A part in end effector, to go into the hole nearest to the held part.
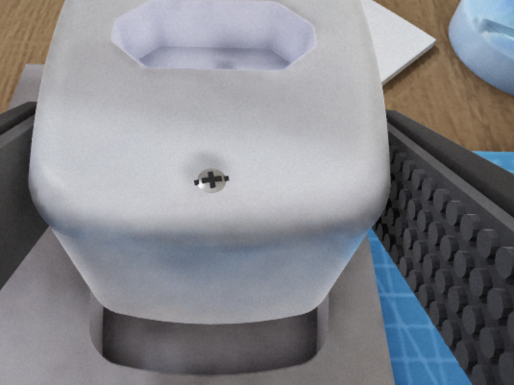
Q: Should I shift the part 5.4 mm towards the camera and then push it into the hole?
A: Not yet. Swing the part's tail end 4° away from the camera, pivoting on its leading end. Then make that move, and slide it straight in.
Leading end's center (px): (213, 172)
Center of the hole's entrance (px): (211, 220)
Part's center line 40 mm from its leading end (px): (214, 61)
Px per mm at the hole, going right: 3.6
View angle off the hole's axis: 31°
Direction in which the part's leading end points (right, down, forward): [-0.04, 0.58, 0.82]
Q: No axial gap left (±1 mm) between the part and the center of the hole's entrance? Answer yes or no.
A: No
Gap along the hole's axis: 15.0 mm
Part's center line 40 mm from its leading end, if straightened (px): (212, 52)
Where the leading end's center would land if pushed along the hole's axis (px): (213, 203)
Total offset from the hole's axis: 5.4 mm
